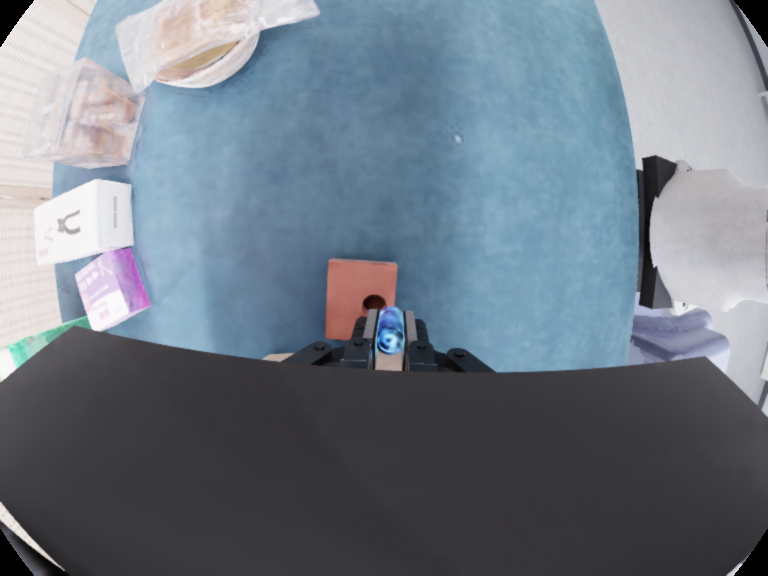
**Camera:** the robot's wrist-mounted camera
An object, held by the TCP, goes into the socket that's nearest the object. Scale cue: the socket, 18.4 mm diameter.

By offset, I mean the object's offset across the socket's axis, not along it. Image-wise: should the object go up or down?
Up
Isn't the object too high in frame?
No
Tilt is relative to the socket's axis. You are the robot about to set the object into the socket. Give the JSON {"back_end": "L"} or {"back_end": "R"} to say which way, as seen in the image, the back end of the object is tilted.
{"back_end": "L"}
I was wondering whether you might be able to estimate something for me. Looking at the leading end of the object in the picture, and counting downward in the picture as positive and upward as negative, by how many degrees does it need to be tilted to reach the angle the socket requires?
+5.3°
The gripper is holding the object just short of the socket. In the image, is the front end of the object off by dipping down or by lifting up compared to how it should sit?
up
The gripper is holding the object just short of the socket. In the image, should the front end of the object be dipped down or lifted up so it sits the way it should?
down
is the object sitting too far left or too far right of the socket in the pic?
too far right
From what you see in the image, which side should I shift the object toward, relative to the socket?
The left
